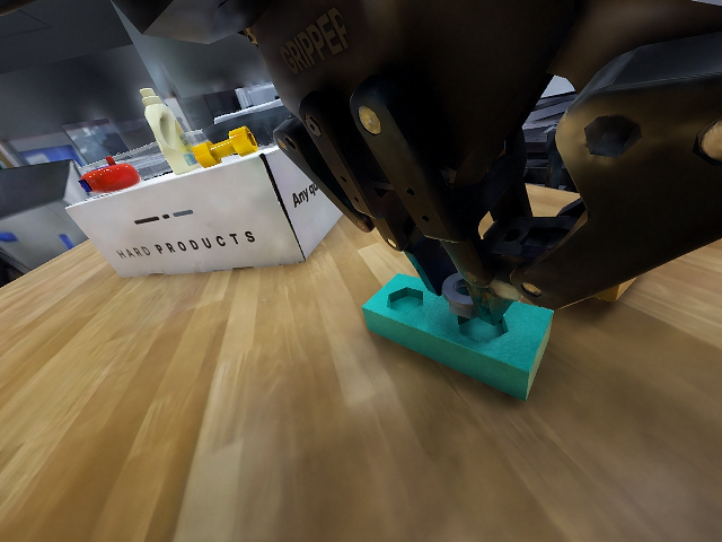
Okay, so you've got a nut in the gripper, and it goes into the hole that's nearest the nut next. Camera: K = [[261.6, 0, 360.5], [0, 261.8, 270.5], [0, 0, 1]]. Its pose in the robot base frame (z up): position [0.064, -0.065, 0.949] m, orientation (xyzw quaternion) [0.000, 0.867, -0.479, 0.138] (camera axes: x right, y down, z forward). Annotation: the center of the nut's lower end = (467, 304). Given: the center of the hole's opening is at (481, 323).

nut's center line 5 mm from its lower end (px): (467, 297)
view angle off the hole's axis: 46°
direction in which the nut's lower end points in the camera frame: [0.23, 0.79, 0.57]
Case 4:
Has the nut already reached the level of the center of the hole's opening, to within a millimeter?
no
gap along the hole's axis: 7.8 mm
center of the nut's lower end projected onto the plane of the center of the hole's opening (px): (468, 315)
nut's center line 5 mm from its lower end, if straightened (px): (467, 296)
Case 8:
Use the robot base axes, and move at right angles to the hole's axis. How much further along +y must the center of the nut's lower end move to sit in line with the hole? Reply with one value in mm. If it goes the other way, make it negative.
6.3
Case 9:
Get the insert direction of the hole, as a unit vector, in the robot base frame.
[0.00, 0.00, -1.00]
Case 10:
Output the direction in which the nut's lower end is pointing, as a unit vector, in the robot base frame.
[0.02, -0.07, -1.00]
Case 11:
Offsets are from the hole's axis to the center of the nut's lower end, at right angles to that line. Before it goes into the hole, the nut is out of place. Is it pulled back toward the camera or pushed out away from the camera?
Pushed out
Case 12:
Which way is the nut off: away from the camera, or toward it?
away
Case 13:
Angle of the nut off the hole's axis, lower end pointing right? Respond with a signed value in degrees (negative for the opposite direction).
-2
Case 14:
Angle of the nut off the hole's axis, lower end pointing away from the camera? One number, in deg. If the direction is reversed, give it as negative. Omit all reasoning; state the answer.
4
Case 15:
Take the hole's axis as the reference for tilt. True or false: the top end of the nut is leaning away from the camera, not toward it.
False
